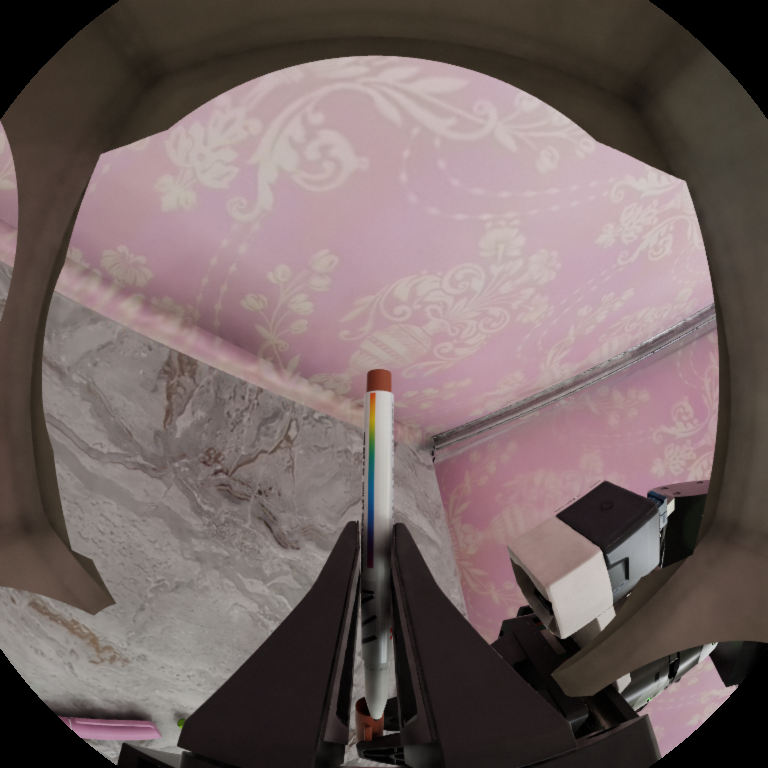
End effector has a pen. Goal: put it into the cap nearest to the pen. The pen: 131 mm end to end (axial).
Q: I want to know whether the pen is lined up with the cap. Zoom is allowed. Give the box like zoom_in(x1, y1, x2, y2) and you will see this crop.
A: zoom_in(320, 640, 440, 760)
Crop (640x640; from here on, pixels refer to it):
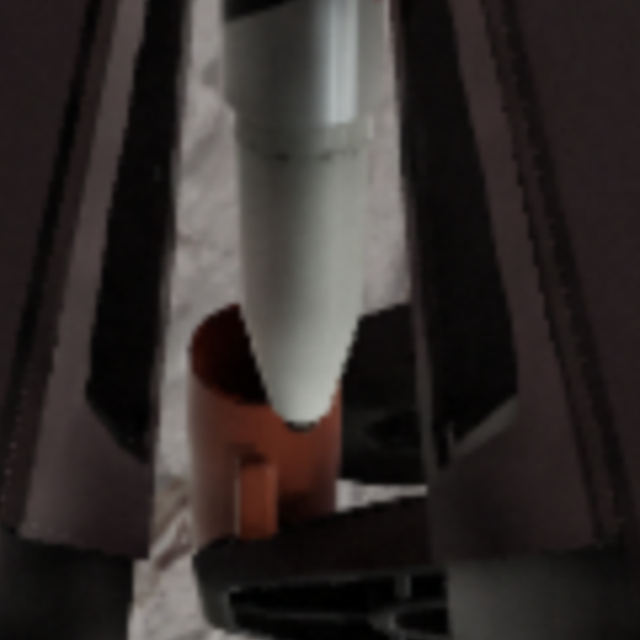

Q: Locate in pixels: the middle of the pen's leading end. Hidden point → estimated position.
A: (300, 430)

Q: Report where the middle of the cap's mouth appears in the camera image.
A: (262, 351)

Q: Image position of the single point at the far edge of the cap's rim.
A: (263, 305)

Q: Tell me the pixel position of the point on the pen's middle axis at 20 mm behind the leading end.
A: (301, 228)

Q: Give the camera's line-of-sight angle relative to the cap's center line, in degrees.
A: 31

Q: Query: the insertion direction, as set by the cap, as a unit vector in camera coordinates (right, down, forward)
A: [-0.02, 1.00, 0.02]

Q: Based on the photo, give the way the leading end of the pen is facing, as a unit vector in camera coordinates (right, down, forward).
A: [-0.01, 0.95, -0.31]

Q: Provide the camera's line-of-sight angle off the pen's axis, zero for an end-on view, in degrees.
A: 48

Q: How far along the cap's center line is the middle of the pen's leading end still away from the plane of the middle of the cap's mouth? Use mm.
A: 2.9 mm

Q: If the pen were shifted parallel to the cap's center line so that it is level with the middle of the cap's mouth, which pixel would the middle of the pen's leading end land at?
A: (300, 447)

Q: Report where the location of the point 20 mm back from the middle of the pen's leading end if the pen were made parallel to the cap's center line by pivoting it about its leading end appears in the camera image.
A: (303, 296)

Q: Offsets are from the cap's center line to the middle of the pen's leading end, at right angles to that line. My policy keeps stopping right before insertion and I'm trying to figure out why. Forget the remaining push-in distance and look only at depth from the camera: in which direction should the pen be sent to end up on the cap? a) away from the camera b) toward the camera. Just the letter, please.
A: a

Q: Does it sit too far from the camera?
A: No.

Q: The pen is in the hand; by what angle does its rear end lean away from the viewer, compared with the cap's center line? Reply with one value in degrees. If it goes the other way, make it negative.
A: 20

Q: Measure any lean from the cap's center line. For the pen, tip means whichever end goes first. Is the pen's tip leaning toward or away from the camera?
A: It's leaning toward the camera.

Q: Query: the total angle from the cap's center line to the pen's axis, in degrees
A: 20
